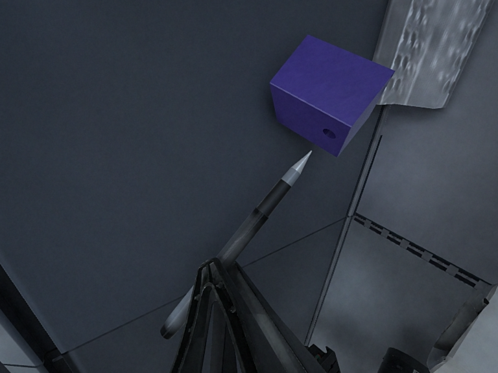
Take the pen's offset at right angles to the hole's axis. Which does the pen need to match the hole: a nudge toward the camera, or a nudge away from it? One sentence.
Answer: It needs a nudge away from the camera.
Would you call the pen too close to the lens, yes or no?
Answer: Yes
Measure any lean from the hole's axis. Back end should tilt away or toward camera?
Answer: toward
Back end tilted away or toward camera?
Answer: away
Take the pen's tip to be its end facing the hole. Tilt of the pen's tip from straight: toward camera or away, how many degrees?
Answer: Toward, 2.0°
